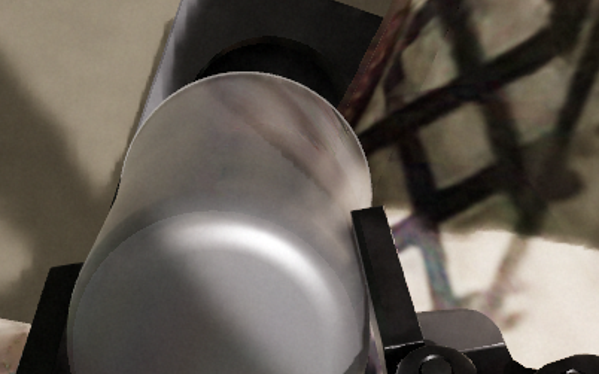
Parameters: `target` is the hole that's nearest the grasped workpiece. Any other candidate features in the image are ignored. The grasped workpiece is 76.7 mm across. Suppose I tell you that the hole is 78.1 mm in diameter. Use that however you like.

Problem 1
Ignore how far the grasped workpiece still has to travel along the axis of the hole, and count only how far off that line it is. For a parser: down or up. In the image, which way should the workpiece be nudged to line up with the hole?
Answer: up
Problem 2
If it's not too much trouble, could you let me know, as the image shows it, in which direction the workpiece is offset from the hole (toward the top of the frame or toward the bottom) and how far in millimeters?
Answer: Toward the bottom of the frame, 22.3 mm
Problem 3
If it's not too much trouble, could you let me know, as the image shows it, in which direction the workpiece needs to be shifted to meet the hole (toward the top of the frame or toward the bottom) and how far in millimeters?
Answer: Toward the top of the frame, 22.3 mm
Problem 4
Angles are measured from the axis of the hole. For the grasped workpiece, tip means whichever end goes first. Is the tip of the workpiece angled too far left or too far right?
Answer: Too far right
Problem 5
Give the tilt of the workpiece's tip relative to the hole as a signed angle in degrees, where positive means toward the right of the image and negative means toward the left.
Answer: +5°
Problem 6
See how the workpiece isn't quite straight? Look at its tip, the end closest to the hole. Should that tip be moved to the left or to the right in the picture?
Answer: Left
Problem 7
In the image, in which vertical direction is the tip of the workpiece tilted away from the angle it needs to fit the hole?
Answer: Up
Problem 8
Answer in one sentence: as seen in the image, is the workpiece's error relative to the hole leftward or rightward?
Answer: Its error is leftward.
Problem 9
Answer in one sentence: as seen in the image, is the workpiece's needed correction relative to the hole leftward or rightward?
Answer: Its needed correction is rightward.
